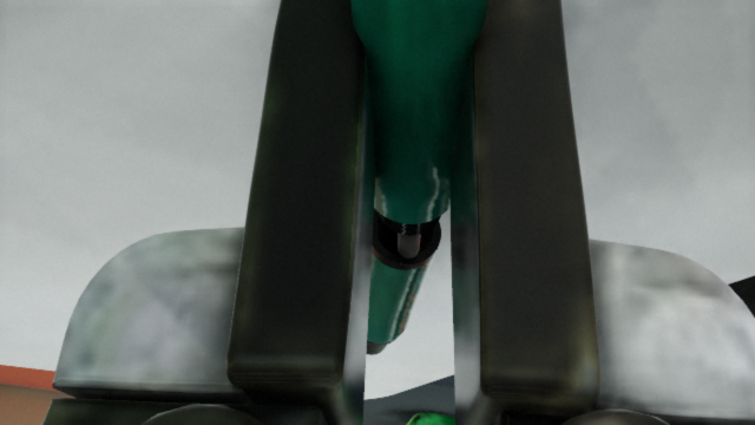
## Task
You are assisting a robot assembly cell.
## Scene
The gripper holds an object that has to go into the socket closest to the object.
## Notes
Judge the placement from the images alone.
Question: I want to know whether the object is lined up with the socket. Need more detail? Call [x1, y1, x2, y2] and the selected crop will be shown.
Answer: [300, 90, 560, 350]
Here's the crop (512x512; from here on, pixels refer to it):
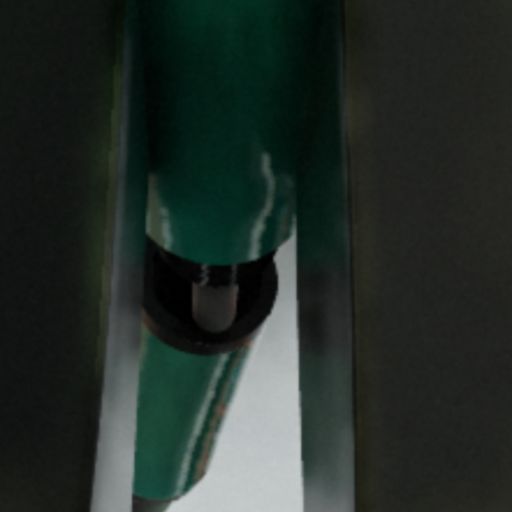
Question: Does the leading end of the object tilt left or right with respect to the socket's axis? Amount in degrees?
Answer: 5° right
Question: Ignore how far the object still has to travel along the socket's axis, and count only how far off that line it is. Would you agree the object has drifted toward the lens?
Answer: Yes
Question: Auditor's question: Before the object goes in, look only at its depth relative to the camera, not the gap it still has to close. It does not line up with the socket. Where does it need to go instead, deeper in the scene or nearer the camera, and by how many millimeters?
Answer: Deeper in the scene, 3.1 mm
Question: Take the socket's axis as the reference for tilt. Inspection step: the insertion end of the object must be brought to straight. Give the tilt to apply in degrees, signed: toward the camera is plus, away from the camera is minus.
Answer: 7°
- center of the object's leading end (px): (214, 311)
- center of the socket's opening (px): (206, 276)
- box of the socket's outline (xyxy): [150, 226, 261, 326]
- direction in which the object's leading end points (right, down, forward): [0.03, 0.39, 0.92]
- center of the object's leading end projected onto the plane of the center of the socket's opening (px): (212, 316)
